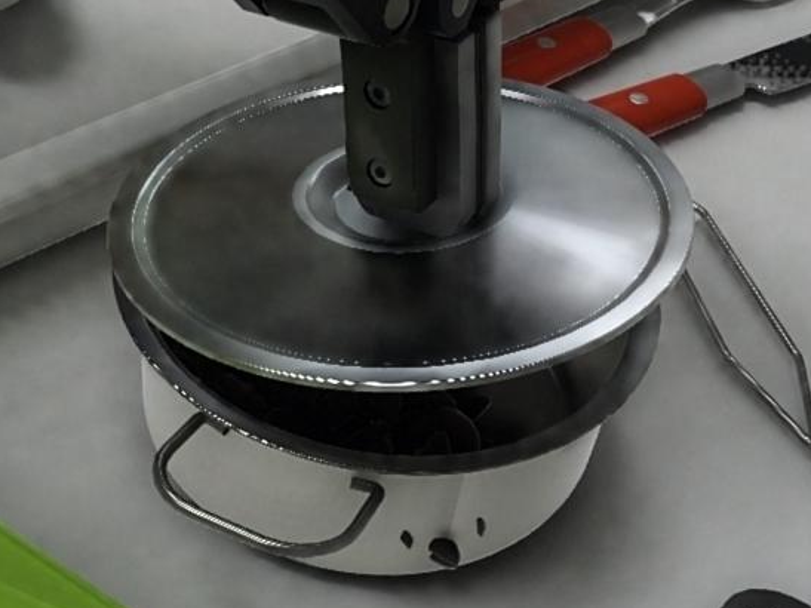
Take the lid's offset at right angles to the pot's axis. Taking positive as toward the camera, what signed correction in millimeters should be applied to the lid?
-6.9 mm
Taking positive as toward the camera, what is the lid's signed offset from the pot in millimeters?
+6.9 mm
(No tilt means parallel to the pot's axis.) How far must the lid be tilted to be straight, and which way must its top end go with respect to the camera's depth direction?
6 degrees, top end toward the camera
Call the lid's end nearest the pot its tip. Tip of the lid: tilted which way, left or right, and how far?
9° to the right
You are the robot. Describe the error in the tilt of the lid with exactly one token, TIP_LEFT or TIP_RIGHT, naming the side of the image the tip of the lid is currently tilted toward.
TIP_RIGHT
